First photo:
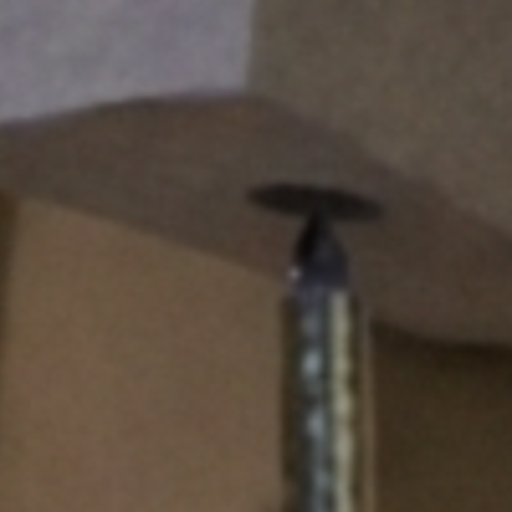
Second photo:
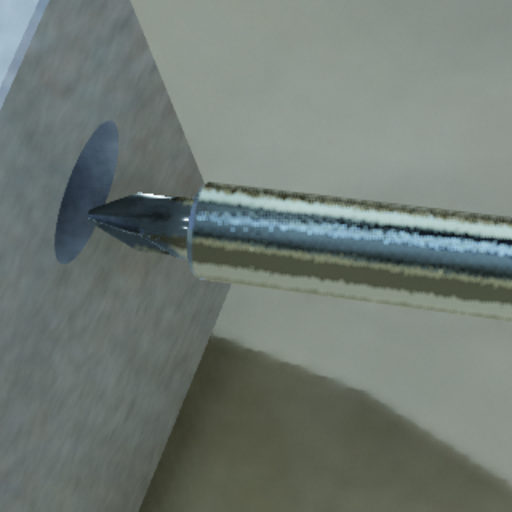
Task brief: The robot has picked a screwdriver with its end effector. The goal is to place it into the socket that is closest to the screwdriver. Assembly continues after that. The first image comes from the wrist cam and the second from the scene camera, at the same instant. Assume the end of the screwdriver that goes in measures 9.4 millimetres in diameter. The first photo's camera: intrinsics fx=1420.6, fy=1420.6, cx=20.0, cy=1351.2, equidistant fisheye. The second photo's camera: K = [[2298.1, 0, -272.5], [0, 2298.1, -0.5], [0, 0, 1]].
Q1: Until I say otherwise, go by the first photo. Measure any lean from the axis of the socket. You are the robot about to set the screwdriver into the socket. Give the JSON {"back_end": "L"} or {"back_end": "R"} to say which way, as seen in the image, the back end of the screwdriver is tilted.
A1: {"back_end": "R"}

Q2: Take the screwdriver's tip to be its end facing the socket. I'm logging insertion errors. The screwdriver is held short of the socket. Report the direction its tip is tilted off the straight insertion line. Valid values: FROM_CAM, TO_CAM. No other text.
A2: FROM_CAM

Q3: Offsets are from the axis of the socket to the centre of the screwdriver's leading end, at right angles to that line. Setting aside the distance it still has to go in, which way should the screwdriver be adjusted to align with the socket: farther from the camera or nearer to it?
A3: Nearer

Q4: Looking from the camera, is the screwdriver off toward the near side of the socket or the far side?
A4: Far side

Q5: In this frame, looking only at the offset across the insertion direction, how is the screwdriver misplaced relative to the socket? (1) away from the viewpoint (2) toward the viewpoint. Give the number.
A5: 1
